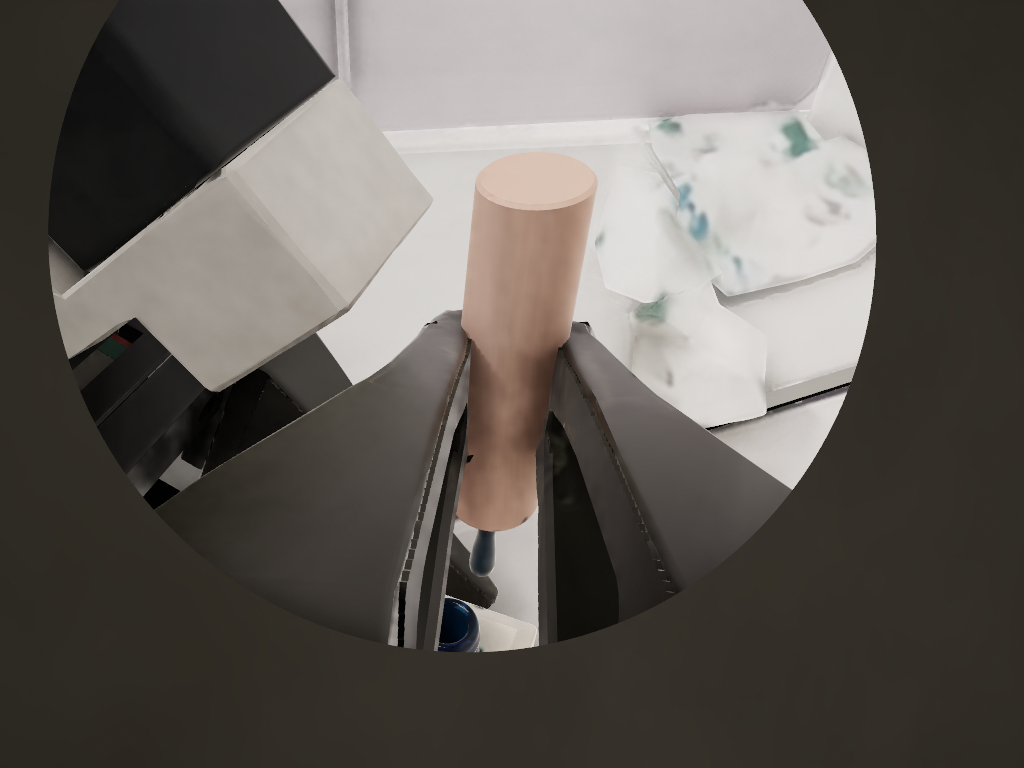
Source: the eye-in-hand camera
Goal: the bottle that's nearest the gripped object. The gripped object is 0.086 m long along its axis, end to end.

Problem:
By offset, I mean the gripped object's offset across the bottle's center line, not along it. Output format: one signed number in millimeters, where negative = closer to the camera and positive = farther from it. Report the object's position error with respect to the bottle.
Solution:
9.4
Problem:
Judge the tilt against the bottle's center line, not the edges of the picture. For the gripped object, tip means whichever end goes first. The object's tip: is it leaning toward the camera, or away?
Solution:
away
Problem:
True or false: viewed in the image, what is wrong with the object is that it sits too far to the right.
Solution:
True
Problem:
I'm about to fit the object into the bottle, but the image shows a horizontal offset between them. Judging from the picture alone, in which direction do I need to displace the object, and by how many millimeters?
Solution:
Left, 4.9 mm.
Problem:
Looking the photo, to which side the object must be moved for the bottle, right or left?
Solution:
Left
